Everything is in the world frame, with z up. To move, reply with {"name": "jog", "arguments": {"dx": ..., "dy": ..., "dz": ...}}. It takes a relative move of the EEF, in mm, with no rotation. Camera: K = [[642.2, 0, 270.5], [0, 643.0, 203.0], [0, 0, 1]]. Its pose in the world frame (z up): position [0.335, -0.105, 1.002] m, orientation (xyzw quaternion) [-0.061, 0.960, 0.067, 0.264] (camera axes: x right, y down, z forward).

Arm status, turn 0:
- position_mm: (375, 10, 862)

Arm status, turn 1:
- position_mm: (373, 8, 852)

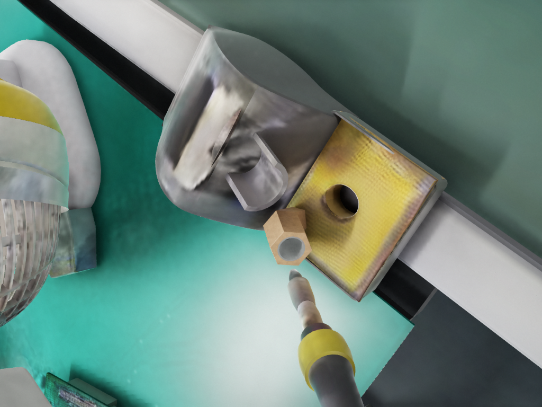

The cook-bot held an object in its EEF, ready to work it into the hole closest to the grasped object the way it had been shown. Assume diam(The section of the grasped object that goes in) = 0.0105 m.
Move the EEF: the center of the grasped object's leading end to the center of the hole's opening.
{"name": "jog", "arguments": {"dx": 10, "dy": -6, "dz": -16}}

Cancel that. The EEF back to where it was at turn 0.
{"name": "jog", "arguments": {"dx": 2, "dy": 2, "dz": 10}}

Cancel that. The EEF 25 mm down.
{"name": "jog", "arguments": {"dx": 0, "dy": 0, "dz": -25}}
